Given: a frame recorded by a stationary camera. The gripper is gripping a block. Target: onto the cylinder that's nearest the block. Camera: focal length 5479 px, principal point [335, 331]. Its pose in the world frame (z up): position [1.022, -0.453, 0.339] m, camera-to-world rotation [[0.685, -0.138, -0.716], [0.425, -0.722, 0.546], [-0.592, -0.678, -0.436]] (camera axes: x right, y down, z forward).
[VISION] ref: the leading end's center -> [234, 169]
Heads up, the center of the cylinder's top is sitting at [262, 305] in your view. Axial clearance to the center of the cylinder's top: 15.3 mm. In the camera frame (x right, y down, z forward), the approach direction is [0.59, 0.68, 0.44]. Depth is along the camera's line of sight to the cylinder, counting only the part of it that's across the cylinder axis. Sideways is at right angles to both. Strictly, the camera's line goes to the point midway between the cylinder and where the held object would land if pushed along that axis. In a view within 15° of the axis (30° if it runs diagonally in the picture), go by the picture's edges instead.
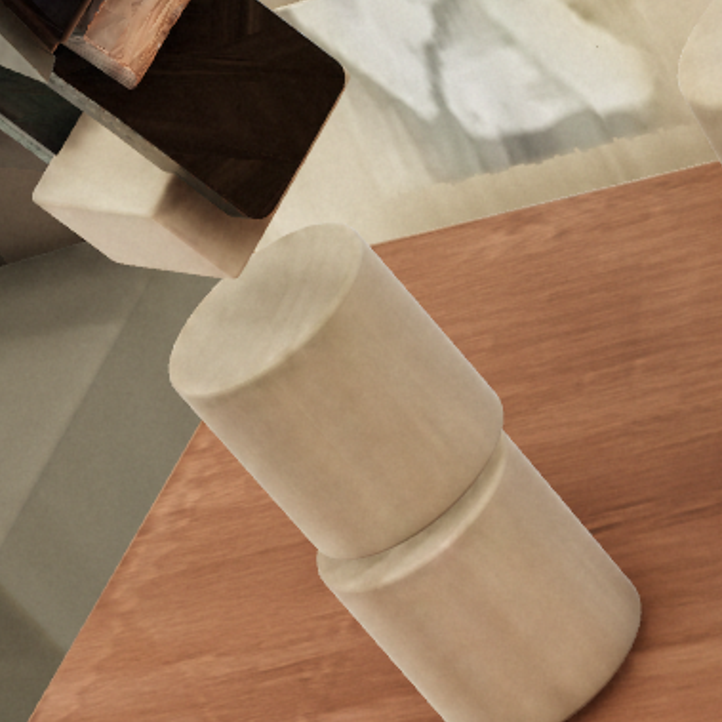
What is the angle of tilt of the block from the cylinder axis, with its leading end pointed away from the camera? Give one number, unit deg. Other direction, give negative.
3.6
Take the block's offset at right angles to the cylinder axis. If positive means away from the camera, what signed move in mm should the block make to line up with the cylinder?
-1.1 mm
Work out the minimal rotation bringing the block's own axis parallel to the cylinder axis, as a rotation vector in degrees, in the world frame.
[-11, 4, 0]
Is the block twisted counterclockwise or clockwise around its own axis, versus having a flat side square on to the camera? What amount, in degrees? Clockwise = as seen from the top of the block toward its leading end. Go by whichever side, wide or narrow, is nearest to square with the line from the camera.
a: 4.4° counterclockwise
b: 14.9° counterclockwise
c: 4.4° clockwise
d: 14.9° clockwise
b
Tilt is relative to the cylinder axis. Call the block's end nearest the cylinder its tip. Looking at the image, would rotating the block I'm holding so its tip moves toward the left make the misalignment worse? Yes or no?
No
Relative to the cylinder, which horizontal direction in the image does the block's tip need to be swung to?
Left
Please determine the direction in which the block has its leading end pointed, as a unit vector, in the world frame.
[0.07, 0.19, -0.98]
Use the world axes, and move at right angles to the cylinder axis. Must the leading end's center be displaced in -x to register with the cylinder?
yes
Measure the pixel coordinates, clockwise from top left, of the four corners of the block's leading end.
[230, 60], [359, 70], [238, 283], [113, 264]
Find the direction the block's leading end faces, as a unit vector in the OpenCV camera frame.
[0.71, 0.52, 0.48]
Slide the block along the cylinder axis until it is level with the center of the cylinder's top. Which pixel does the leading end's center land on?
[311, 257]
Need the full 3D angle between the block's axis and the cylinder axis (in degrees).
11.6
